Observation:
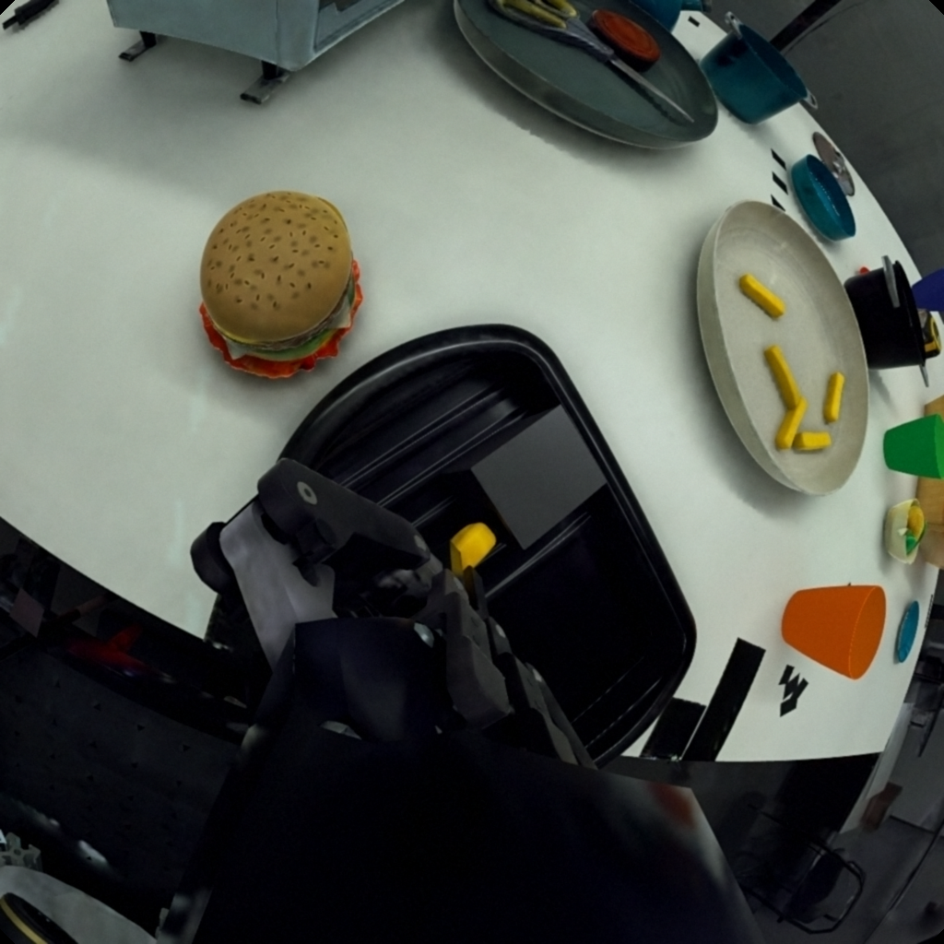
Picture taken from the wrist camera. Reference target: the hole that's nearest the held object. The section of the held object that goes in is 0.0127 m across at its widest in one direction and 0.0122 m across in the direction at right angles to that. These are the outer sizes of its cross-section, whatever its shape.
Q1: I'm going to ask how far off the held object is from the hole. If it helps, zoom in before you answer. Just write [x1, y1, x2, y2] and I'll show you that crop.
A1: [430, 470, 530, 570]
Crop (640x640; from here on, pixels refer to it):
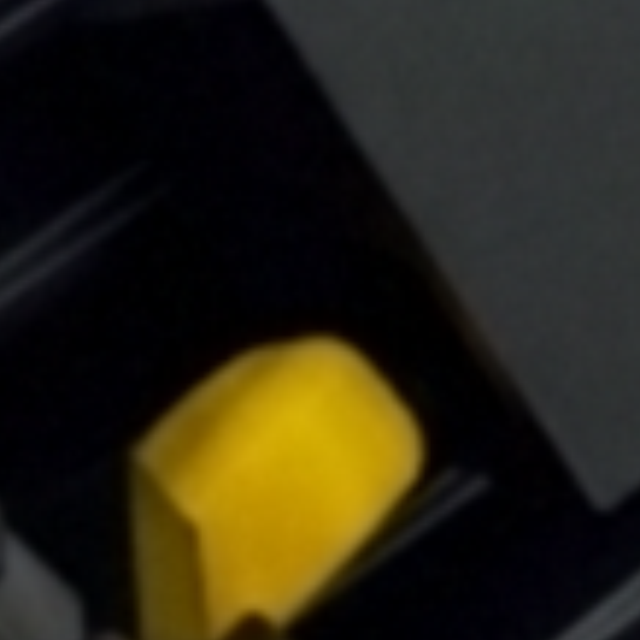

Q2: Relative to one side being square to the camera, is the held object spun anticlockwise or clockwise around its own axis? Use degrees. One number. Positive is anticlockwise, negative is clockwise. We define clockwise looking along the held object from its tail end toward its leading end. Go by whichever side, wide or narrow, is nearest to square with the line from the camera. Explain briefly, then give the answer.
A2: Across its leading end, its midline runs from (311, 327) to (407, 444)
Square to the camera, that would run from (303, 331) to (416, 440)
So it's rolled about 18° clockwise
So: -18

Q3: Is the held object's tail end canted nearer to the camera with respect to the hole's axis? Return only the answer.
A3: yes

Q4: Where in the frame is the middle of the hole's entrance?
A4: (427, 338)

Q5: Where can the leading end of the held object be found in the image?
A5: (359, 386)

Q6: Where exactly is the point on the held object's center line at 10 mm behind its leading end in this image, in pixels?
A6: (259, 492)

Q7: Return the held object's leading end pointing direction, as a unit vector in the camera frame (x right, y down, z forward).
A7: [0.65, -0.61, 0.45]

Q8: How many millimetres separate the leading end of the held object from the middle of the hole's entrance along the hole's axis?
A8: 5.4 mm

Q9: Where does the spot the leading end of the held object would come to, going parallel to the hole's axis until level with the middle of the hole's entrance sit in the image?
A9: (425, 336)
